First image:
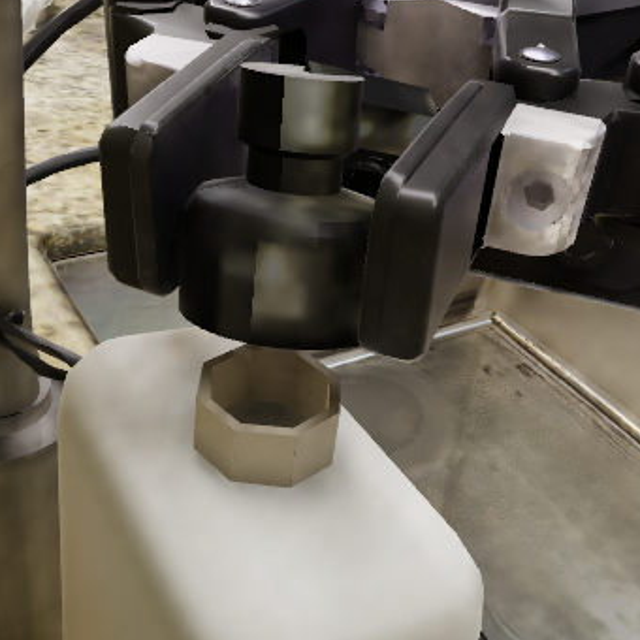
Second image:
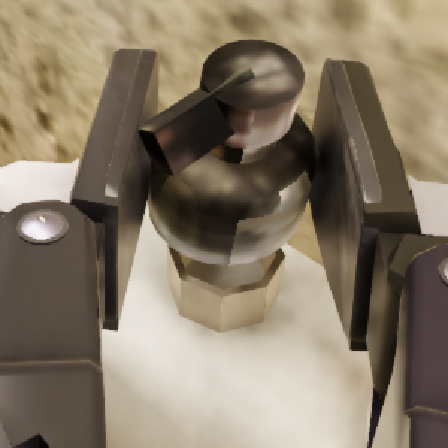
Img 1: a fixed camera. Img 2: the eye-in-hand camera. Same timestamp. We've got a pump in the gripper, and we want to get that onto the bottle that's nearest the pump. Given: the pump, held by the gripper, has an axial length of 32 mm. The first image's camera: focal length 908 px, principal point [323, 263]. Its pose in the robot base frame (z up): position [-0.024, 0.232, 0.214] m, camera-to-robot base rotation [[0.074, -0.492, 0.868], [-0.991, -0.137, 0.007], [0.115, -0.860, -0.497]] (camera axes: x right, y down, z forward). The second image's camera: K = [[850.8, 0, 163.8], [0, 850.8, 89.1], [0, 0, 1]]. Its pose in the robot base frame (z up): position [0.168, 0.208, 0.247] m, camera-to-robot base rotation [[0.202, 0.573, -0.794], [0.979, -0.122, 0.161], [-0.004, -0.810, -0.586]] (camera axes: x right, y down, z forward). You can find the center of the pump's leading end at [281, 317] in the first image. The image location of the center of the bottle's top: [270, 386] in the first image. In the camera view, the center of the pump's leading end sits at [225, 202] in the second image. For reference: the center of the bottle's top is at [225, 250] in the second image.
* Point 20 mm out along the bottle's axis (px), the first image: [284, 254]
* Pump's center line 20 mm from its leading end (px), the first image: [295, 159]
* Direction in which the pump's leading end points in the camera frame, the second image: [-0.07, 0.68, 0.73]
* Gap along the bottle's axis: 11.1 mm
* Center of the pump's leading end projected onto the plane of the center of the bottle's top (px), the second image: [223, 250]
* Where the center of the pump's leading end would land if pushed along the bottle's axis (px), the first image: [273, 387]
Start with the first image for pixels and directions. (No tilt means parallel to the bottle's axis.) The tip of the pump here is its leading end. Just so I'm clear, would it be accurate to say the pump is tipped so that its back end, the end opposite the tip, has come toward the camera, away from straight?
No
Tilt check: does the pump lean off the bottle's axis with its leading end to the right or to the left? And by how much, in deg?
1° right
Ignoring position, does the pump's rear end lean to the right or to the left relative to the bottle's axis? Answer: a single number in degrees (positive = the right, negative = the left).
-1
